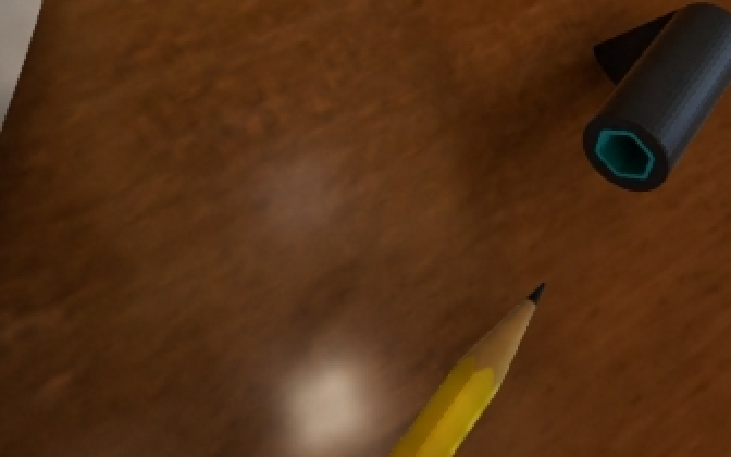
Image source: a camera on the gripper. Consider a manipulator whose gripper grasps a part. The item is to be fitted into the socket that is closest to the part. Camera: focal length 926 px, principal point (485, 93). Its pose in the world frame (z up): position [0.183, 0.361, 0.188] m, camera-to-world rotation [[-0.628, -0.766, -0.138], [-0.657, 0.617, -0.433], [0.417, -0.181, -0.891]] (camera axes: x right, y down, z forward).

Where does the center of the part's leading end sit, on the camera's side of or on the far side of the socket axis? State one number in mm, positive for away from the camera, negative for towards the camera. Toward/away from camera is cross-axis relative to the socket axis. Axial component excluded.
4.8
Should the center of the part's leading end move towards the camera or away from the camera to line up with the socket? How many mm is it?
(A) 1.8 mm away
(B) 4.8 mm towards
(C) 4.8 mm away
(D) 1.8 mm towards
B
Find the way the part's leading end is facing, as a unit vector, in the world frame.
[0.07, -0.99, -0.08]
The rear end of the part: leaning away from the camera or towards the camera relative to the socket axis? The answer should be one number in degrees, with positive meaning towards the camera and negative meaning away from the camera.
-10.4
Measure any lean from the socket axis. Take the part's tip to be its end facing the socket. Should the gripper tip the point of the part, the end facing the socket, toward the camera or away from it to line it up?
Away from it
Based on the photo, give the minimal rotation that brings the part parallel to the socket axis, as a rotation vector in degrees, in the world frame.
[10, 1, -4]
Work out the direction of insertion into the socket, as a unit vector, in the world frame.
[0.00, -0.97, -0.25]
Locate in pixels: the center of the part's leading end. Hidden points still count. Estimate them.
(544, 283)
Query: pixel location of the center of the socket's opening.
(624, 154)
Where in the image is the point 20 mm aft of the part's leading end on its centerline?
(474, 380)
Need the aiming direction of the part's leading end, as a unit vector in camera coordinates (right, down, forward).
[0.57, -0.65, 0.50]
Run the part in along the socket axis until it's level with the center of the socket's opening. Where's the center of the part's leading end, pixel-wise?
(622, 174)
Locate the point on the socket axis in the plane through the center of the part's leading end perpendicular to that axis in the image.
(545, 262)
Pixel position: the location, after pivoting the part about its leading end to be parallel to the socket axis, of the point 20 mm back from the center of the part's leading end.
(479, 373)
